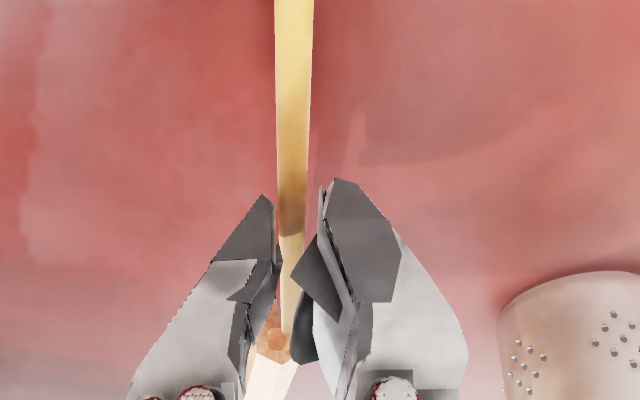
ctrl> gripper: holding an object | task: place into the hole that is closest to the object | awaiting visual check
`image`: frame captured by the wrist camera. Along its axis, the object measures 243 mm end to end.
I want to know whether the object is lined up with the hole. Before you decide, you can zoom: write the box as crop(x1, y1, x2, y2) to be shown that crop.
crop(240, 260, 340, 360)
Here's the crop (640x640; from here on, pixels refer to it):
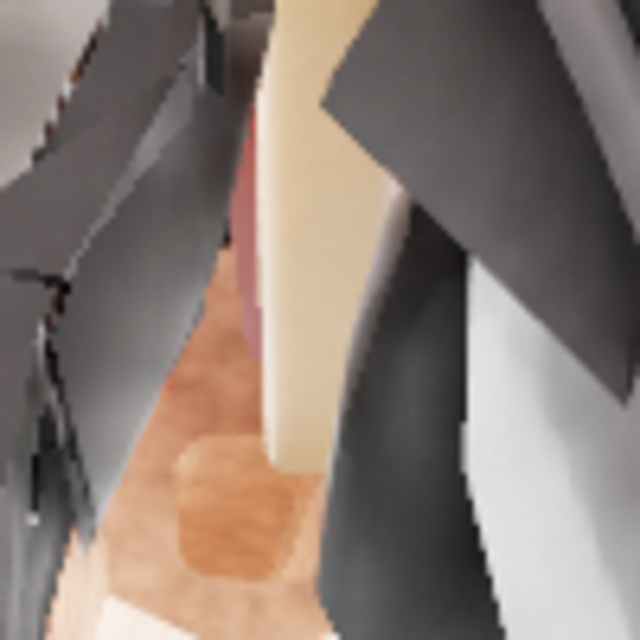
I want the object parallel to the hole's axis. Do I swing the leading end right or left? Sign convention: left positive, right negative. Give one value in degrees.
6
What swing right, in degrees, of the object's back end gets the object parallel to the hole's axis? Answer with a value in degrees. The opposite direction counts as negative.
6
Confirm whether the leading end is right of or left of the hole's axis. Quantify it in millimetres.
right, 2.2 mm
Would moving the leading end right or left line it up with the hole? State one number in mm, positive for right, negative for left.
-2.2
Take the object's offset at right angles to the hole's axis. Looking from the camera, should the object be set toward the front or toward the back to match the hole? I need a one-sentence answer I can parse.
It should be set toward the front.
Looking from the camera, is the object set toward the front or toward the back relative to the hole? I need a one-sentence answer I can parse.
It is set toward the back.
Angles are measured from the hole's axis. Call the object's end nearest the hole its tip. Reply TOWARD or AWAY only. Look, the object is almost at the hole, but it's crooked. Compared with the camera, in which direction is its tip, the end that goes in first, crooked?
AWAY
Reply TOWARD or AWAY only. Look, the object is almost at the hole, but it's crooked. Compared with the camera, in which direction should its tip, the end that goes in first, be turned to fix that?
TOWARD
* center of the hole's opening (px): [252, 507]
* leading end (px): [325, 422]
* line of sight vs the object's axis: 19 degrees
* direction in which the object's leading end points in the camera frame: [-0.04, 0.51, 0.86]
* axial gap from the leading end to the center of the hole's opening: 3.0 mm
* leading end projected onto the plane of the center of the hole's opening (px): [317, 445]
